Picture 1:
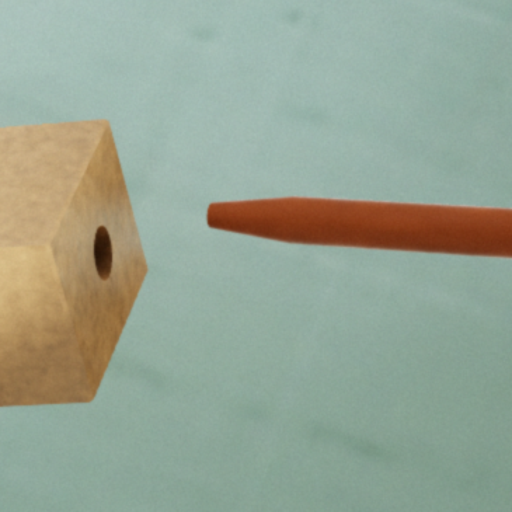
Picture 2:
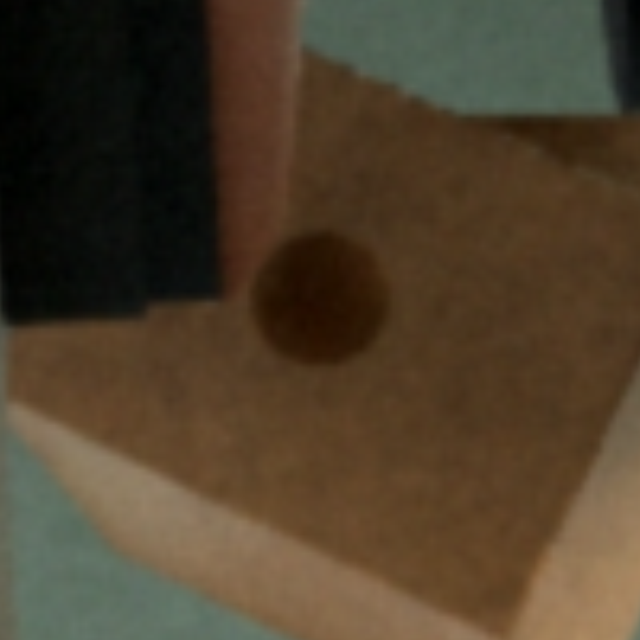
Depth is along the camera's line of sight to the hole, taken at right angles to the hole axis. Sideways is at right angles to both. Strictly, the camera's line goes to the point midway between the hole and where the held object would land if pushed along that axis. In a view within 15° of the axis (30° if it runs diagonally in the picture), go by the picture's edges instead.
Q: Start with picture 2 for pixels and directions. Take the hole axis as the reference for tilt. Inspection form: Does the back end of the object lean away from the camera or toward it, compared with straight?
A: The back end leans 4° toward the camera.
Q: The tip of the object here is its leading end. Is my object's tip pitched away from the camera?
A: Yes.
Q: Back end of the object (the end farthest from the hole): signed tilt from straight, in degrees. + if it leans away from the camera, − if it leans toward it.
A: -4°
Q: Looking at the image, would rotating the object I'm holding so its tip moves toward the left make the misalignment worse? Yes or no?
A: Yes
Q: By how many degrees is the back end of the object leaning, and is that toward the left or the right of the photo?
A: 7°, toward the right.
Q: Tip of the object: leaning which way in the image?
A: Left
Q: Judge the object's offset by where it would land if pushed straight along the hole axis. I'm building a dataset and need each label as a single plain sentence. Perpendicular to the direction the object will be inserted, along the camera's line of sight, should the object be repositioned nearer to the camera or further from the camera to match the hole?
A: It should be repositioned further from the camera.
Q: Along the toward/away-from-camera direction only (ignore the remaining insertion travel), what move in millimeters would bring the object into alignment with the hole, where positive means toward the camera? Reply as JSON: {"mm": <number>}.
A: {"mm": -0.8}
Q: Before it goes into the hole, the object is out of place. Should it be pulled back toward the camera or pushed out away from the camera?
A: Pushed out
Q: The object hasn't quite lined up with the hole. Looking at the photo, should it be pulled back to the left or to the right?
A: It should be pulled back to the right.
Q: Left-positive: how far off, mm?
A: 4.2 mm
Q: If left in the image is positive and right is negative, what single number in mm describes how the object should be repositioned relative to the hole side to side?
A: -4.2 mm
